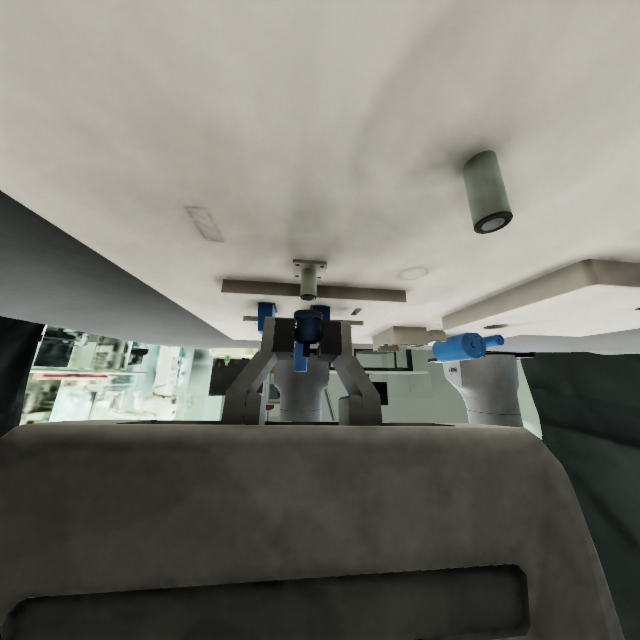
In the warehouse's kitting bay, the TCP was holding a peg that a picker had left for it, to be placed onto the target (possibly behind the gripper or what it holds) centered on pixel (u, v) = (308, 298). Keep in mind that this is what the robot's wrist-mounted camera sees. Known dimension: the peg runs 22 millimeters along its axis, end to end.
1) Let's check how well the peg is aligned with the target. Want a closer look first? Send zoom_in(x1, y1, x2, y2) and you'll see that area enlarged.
zoom_in(260, 280, 360, 380)
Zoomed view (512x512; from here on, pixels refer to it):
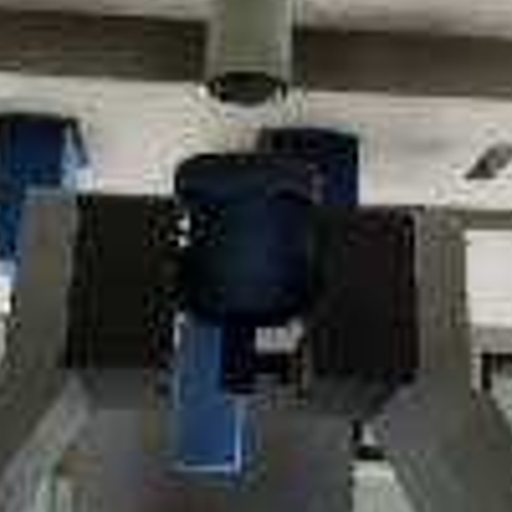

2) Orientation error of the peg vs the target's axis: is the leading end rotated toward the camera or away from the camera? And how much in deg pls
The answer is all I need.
2° toward

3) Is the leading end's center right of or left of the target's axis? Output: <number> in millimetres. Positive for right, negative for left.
0.2

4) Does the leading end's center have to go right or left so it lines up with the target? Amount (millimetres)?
0.2 mm left
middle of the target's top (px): (247, 92)
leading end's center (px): (247, 170)
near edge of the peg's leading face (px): (247, 149)
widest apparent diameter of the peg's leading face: 147 px
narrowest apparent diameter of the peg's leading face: 38 px
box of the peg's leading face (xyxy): [173, 149, 320, 188]
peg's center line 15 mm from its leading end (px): (239, 320)
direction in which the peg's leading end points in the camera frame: [0.04, -0.97, 0.23]
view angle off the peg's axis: 75°
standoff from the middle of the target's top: 8.0 mm
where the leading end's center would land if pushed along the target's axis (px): (249, 94)
